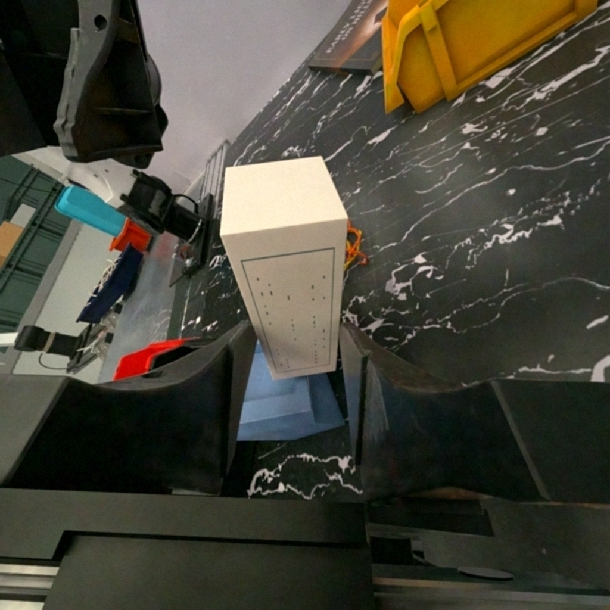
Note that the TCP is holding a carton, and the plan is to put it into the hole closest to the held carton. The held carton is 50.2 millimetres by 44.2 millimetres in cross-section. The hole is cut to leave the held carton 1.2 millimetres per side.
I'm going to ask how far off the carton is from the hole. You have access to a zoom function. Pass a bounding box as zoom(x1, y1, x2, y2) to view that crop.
zoom(190, 150, 560, 520)
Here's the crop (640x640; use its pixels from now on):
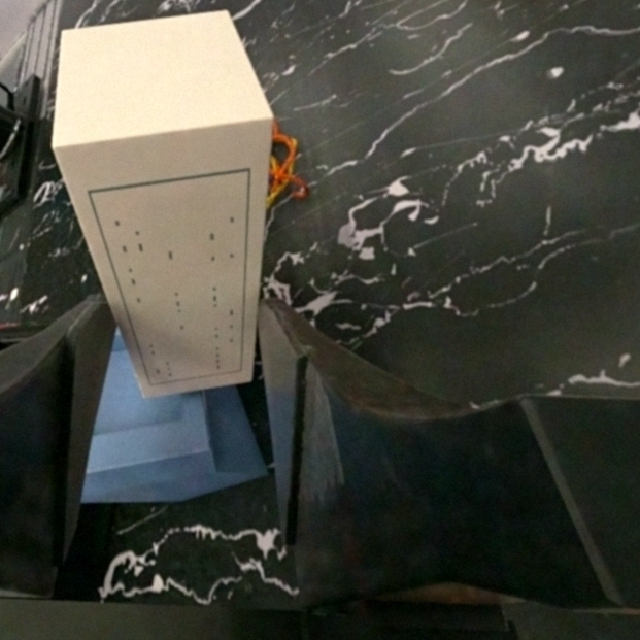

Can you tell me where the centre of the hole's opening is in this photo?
[125, 376]

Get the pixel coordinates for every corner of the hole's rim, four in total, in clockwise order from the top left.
[79, 341], [172, 324], [182, 419], [68, 440]

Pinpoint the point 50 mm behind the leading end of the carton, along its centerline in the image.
[179, 264]

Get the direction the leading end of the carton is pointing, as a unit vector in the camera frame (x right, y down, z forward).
[0.05, 0.62, 0.78]

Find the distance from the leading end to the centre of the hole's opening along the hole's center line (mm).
14.1 mm

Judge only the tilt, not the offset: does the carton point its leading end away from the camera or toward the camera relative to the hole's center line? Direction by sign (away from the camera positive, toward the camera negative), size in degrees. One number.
+12

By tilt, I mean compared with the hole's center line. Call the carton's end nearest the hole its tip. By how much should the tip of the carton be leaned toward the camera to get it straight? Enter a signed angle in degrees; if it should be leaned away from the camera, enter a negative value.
12°

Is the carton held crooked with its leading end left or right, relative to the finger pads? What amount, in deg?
Right, 1 degree

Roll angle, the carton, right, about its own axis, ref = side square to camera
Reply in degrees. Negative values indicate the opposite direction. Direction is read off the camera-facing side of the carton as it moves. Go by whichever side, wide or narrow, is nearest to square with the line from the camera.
+1

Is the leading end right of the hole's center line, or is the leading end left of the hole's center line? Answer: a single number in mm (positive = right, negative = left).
+31.8

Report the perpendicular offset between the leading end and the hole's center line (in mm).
31.8 mm
